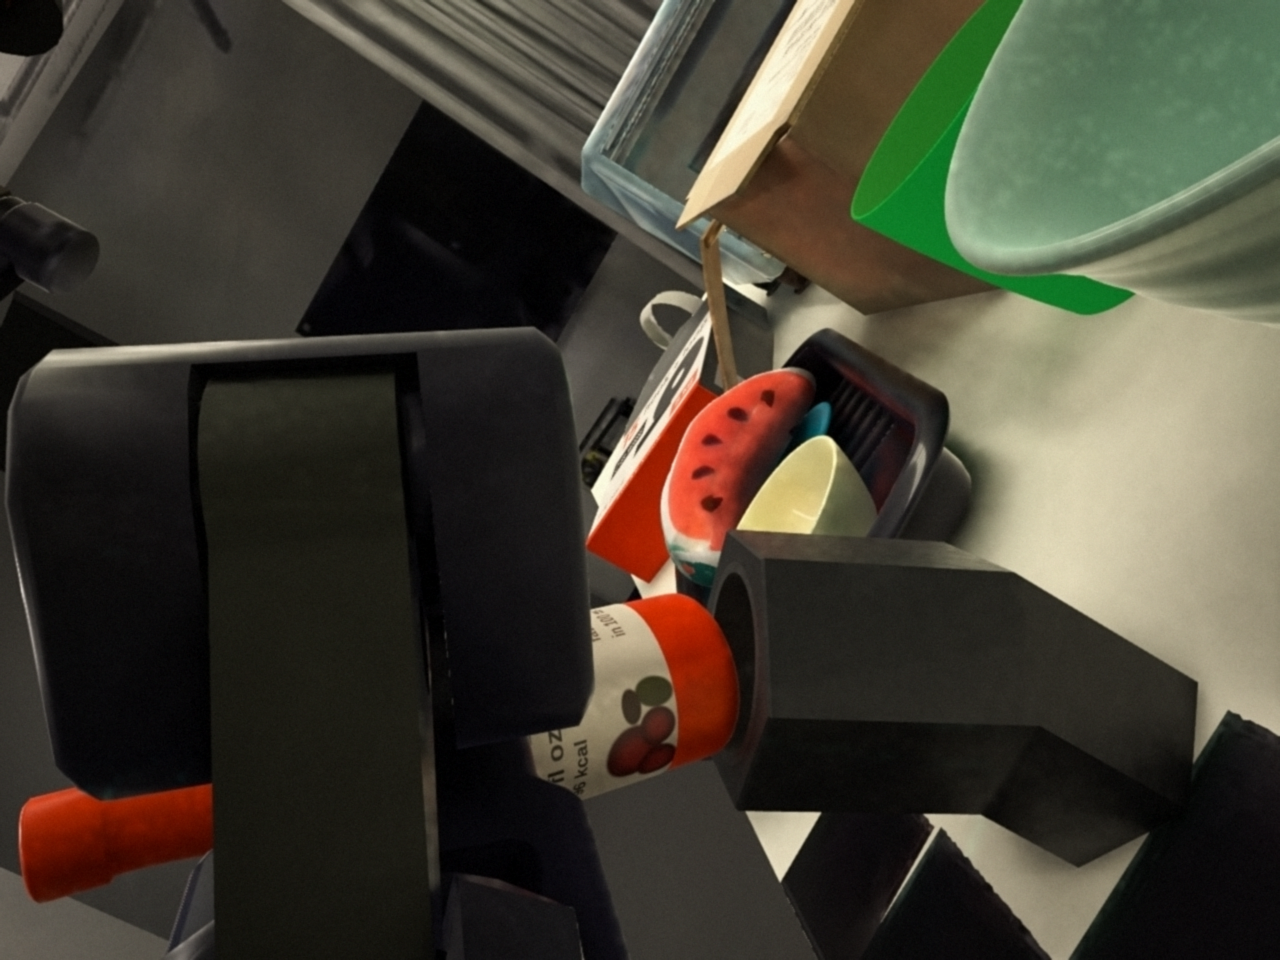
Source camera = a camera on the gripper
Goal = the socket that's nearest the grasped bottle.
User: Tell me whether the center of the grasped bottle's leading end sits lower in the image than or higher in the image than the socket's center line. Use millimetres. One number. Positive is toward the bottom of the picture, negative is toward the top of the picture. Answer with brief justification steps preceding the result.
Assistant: Leading end at (700, 669), socket at (730, 661)
Gap along the axis ≈ 6.2 mm
Pushed straight in, it lands at (730, 670)
Its miss has a component of 9.2 px toward the bottom of the picture
Scale that way ≈ 5.13 px/mm
Offset = 9.2 / 5.13 = 1.8 mm
So: 1.8
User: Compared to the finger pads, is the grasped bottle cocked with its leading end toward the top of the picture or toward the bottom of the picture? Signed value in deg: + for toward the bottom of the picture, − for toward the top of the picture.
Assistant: 0
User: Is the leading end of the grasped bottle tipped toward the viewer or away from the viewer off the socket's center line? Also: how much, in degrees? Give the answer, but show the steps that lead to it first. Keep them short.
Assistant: If it were straight, the grasped bottle would be seen about 78° from end-on
It's seen about 61° from end-on
Its tail end leans 78 - 61 = 17° toward the viewer, so its leading end points away from the viewer
So: Away, 17°
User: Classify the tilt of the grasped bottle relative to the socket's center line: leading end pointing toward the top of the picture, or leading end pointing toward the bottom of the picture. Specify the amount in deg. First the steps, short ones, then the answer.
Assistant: Leading end at (700, 669)
50 mm back along its center line: (452, 737)
If it were straight, that would be at (442, 659)
The difference has a component of 73.4 px toward the bottom of the picture
At about 5.73 px/mm, that's 73.4 / 5.73 = 12.8 mm
Its tail end leans asin(12.8 / 50) = 15° that way, so its leading end points toward the top of the picture
So: Up, 15°
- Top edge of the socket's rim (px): (731, 571)
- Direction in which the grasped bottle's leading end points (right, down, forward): [0.88, -0.13, 0.46]
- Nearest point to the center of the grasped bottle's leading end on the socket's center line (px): (699, 659)
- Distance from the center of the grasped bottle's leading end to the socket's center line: 1.8 mm
